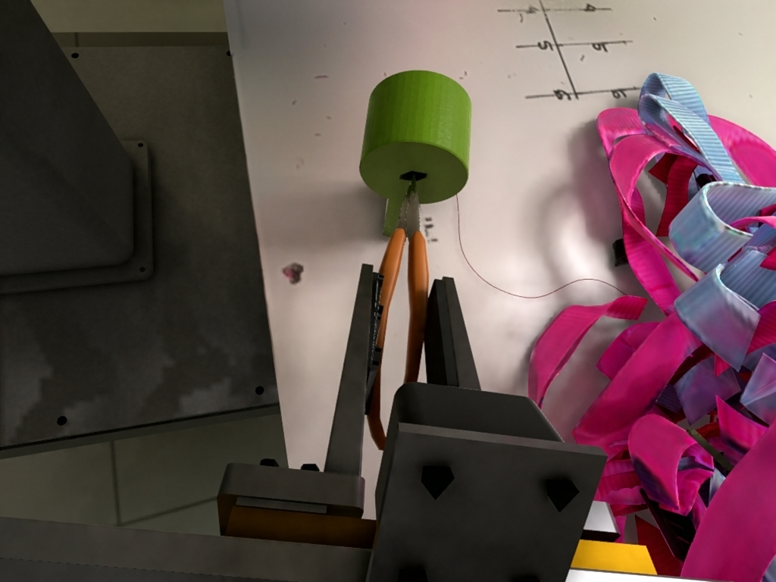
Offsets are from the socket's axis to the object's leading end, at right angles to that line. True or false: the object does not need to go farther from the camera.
False
